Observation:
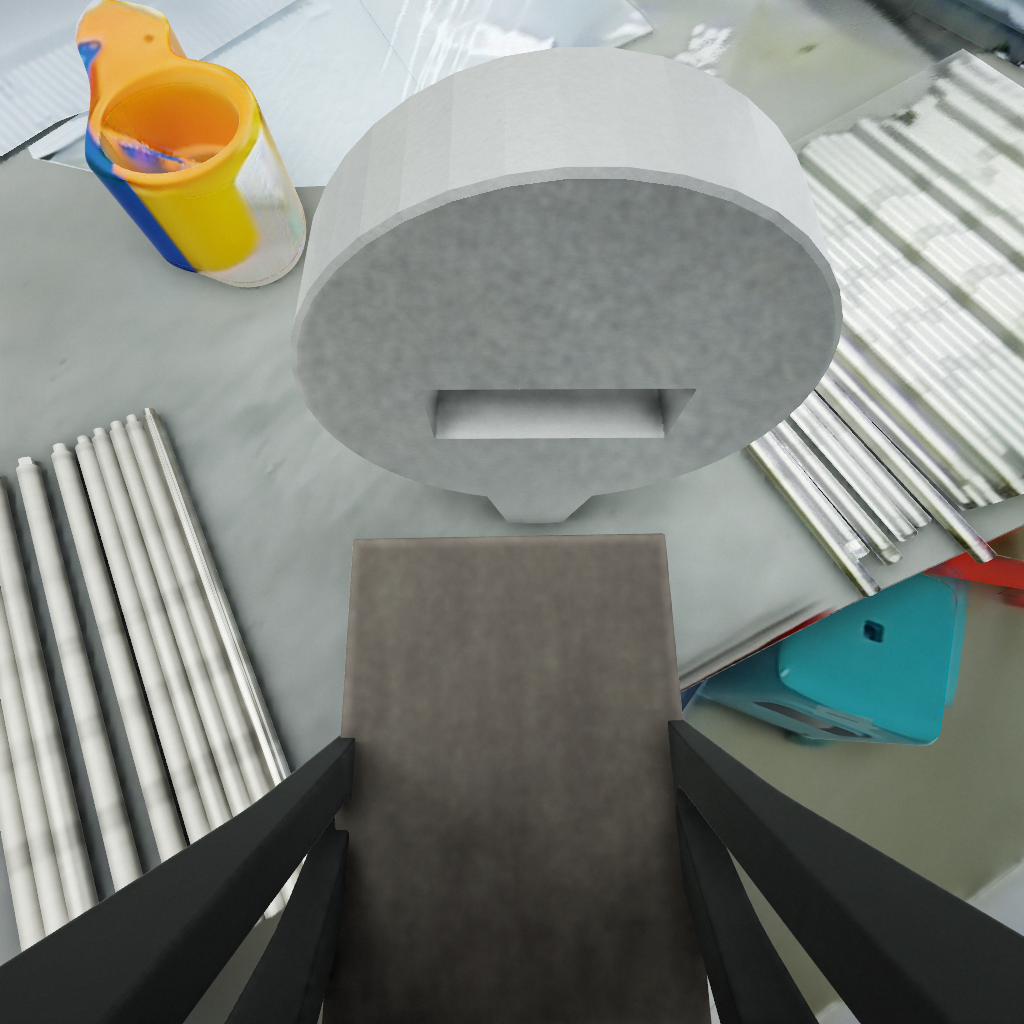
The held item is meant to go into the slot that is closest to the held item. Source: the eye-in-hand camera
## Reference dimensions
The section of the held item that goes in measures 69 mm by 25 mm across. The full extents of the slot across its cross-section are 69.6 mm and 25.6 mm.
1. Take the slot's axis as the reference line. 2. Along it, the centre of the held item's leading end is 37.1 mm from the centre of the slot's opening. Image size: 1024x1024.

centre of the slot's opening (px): (553, 416)
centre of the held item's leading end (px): (509, 544)
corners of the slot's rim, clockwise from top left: (419, 389), (697, 388), (664, 437), (434, 438)
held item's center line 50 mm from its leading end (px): (513, 768)
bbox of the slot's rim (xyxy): [419, 388, 697, 438]
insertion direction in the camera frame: [-0.01, -0.94, 0.33]
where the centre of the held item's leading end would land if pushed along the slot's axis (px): (508, 412)
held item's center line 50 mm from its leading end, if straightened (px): (511, 774)

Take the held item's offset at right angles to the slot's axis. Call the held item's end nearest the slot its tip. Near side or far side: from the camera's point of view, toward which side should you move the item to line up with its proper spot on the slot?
Far side

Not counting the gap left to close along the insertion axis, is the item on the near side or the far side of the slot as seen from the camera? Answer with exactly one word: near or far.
near

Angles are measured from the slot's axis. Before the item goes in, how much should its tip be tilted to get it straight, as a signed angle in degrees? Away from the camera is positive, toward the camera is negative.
+6°

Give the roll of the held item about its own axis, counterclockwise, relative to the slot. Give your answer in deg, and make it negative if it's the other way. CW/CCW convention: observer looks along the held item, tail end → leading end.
1
